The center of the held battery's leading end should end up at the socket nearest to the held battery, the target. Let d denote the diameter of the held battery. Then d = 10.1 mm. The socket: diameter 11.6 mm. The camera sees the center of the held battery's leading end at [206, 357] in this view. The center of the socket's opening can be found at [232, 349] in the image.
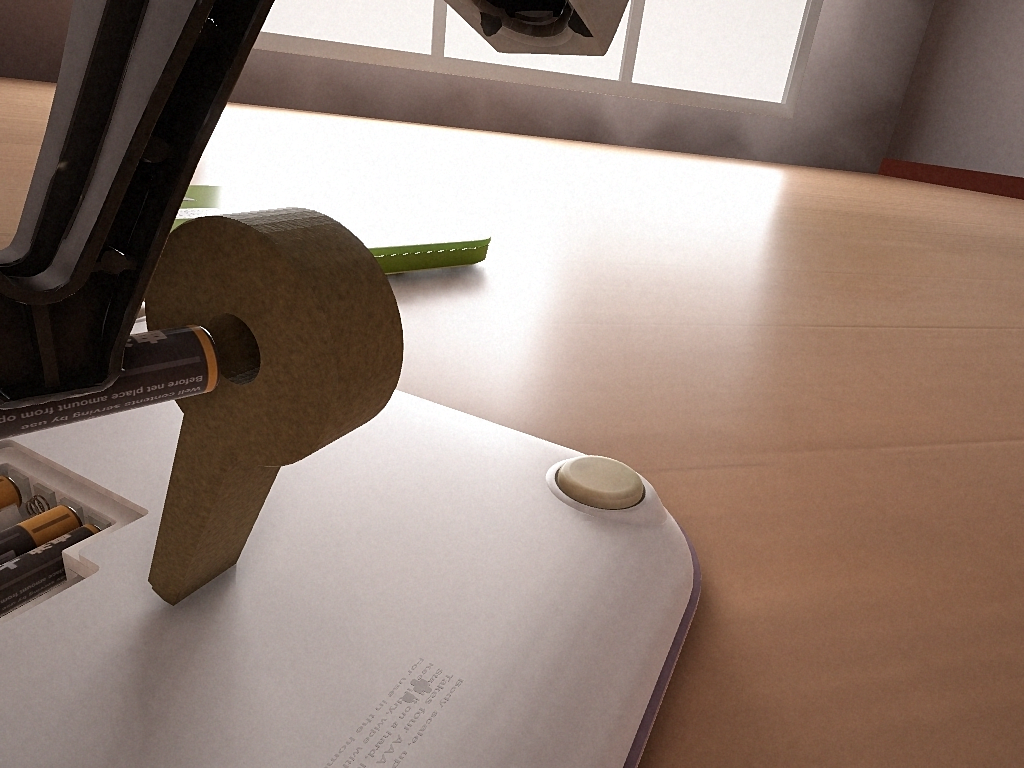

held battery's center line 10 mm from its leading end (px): [135, 371]
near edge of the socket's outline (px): [256, 341]
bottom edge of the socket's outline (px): [246, 384]
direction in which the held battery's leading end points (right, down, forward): [0.65, -0.22, 0.73]

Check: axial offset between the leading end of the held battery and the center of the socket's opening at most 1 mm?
no
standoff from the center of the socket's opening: 5.0 mm
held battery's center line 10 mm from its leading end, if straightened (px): [145, 377]
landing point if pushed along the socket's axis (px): [233, 348]

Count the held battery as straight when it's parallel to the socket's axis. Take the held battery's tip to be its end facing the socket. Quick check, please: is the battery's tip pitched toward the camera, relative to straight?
Yes

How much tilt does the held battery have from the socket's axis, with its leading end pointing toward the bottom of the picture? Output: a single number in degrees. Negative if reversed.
7

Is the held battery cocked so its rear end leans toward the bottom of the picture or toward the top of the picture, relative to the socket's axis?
up
